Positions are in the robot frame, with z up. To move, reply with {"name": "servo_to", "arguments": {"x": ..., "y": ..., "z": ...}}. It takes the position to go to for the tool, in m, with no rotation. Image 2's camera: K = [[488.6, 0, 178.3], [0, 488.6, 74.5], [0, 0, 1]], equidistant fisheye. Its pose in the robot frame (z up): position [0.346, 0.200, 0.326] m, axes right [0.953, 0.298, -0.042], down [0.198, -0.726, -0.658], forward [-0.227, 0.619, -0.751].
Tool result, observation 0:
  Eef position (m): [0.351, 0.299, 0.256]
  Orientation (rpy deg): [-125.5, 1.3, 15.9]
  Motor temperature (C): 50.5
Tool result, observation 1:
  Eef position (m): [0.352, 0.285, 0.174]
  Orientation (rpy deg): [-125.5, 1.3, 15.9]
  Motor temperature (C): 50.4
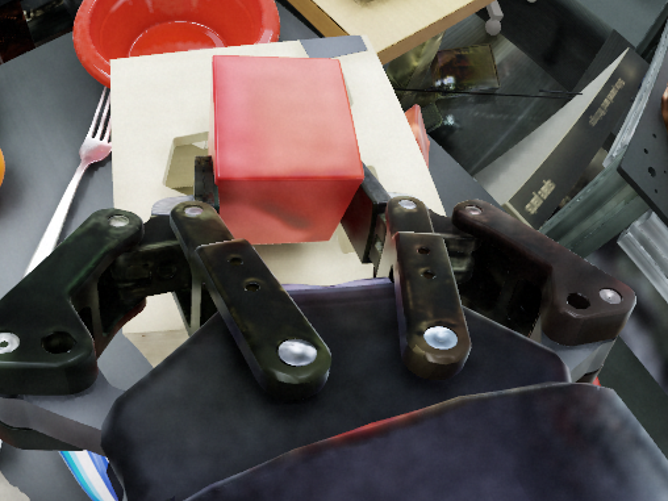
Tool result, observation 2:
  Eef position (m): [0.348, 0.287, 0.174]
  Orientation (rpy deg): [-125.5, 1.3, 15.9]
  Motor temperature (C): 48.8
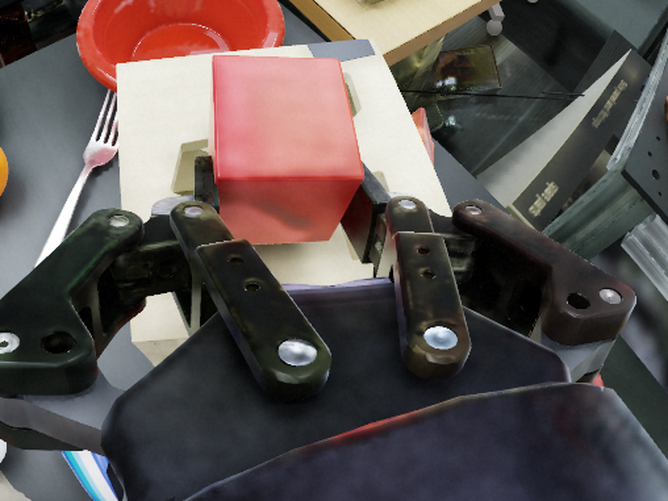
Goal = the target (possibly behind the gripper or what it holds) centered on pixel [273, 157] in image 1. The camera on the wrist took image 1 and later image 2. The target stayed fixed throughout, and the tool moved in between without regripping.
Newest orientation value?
[-125.5, 1.3, 15.9]
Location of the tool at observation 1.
[0.352, 0.285, 0.174]
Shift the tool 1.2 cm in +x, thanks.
{"name": "servo_to", "arguments": {"x": 0.360, "y": 0.287, "z": 0.174}}
